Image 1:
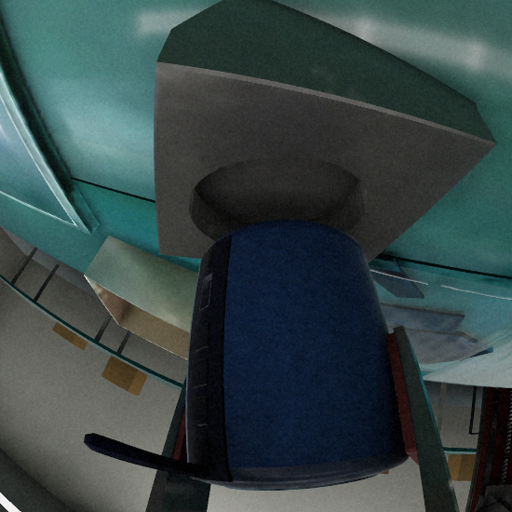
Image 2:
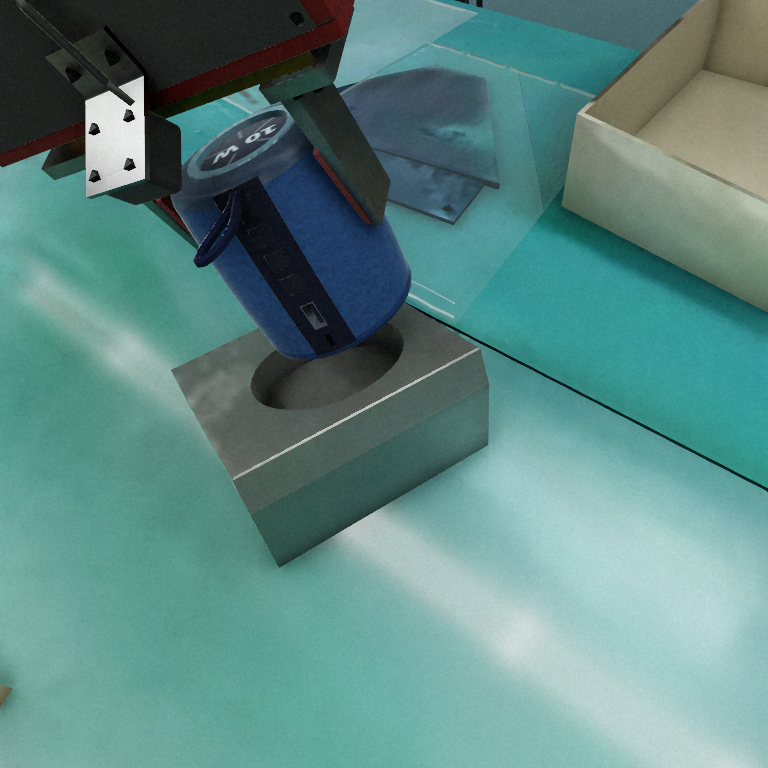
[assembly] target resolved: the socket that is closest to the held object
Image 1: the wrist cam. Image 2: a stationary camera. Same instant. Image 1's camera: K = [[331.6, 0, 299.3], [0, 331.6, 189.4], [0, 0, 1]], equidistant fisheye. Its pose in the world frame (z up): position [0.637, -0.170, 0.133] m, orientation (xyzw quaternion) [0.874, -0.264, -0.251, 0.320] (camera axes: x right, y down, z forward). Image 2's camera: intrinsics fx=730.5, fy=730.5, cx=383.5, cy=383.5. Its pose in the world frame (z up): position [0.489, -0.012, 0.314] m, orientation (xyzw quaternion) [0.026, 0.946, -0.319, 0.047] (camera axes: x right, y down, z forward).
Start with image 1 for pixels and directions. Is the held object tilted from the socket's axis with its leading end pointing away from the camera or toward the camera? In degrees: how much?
Away, 12°
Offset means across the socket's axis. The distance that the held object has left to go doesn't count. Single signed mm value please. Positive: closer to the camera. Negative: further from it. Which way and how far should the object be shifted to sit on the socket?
18.6
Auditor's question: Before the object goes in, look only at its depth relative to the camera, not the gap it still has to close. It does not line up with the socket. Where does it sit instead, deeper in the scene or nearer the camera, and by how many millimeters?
Deeper in the scene, 18.6 mm
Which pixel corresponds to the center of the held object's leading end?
(283, 273)
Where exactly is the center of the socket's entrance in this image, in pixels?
(278, 214)
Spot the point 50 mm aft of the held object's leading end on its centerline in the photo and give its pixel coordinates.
(292, 382)
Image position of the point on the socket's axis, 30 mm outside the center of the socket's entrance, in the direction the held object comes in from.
(282, 281)
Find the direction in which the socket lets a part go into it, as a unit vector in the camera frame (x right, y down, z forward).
[-0.09, -0.81, 0.58]
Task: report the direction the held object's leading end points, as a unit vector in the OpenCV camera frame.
[-0.09, -0.67, 0.74]
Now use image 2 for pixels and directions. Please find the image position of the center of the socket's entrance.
(326, 361)
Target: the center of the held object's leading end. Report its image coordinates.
(340, 305)
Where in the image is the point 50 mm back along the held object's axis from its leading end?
(289, 219)
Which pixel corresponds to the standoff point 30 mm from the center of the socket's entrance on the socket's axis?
(305, 306)
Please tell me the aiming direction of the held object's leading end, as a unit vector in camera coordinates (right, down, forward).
[0.41, 0.68, 0.60]
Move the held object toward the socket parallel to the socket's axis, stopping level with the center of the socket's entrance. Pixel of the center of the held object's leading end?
(353, 340)
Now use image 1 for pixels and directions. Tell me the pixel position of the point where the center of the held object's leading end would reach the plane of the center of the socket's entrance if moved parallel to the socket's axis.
(280, 234)
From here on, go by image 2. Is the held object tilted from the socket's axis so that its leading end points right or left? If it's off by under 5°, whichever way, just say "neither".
Right
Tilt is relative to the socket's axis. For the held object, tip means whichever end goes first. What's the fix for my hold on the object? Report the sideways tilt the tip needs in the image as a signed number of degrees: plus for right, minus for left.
-10°
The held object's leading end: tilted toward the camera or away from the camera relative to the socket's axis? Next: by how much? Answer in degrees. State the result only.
Away, 6°
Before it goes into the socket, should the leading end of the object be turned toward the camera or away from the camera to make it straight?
toward
